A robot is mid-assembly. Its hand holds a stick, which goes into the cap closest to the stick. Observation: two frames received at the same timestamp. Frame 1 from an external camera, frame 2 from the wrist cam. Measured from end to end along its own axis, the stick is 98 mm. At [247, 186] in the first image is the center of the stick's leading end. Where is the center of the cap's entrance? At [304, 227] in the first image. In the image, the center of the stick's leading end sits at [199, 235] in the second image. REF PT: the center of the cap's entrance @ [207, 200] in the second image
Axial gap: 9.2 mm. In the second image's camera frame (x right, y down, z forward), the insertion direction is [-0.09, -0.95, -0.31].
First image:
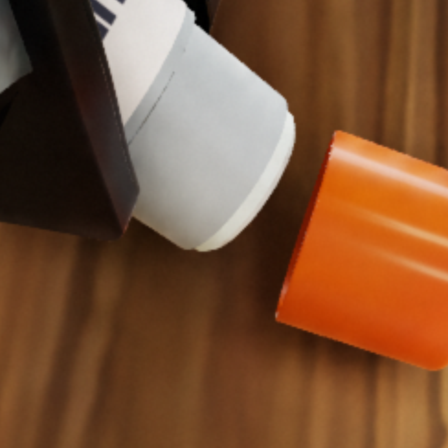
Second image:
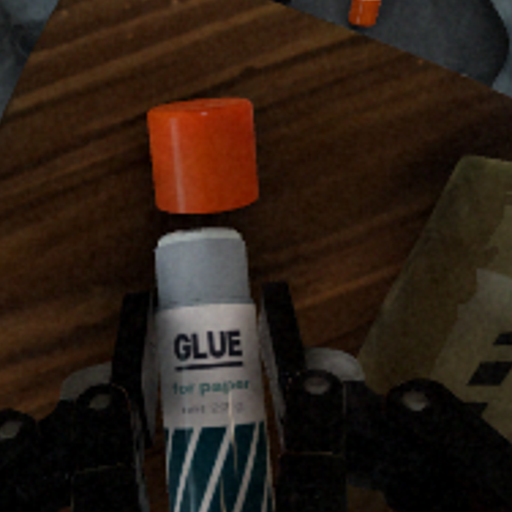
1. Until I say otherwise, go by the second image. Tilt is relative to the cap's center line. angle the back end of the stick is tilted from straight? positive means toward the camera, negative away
+26°

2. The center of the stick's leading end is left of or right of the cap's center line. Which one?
left

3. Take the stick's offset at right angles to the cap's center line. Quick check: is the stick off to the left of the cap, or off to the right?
It's off to the left.
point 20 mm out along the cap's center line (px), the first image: [165, 180]
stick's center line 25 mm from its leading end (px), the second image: [207, 328]
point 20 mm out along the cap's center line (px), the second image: [213, 271]
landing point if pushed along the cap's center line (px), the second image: [195, 202]
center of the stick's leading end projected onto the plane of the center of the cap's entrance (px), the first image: [310, 208]

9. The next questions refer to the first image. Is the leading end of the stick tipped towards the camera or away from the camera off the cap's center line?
away

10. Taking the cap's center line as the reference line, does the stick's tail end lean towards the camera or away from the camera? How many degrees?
21 deg towards
